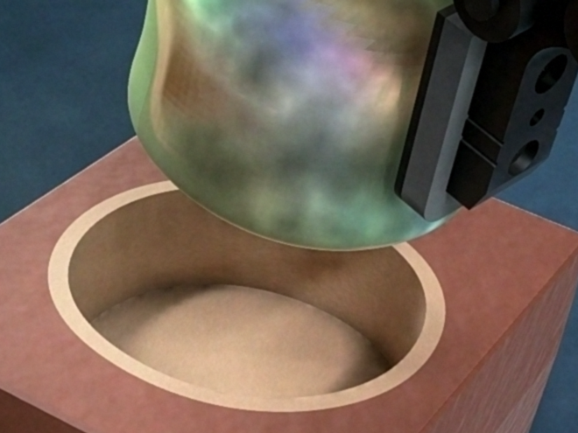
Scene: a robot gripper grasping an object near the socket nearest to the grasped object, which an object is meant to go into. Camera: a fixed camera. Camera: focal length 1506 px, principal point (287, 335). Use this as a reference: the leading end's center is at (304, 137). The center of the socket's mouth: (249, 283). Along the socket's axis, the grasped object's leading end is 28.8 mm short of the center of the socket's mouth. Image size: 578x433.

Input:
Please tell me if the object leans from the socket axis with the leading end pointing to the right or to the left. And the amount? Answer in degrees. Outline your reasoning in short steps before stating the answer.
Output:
Leading end at (304, 137)
20 mm back along its center line: (328, 42)
If it were straight, that would be at (320, 32)
The difference has a component of 9.6 px to the right
At about 6.06 px/mm, that's 9.6 / 6.06 = 1.6 mm
Its tail end leans asin(1.6 / 20) = 5° that way, so its leading end points to the left
=> 5° left

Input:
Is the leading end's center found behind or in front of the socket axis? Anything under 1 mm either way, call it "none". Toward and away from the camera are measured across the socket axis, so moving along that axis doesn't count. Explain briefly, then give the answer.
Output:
Leading end at (304, 137), socket at (249, 283)
Gap along the axis ≈ 28.8 mm
Pushed straight in, it lands at (283, 272)
Its miss has a component of 16.0 px away from the viewer
Scale that way ≈ 3.13 px/mm
Offset = 16.0 / 3.13 = 5.1 mm
=> Behind

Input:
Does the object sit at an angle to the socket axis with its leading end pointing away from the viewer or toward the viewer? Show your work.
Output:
Leading end at (304, 137)
20 mm back along its center line: (328, 42)
If it were straight, that would be at (320, 32)
The difference has a component of 7.2 px toward the viewer
At about 2.69 px/mm, that's 7.2 / 2.69 = 2.7 mm
Its tail end leans asin(2.7 / 20) = 8° that way, so its leading end points away from the viewer
=> Away
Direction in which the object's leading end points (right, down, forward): [-0.19, 0.69, 0.70]
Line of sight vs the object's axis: 53°
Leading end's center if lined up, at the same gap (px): (268, 146)
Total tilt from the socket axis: 9°
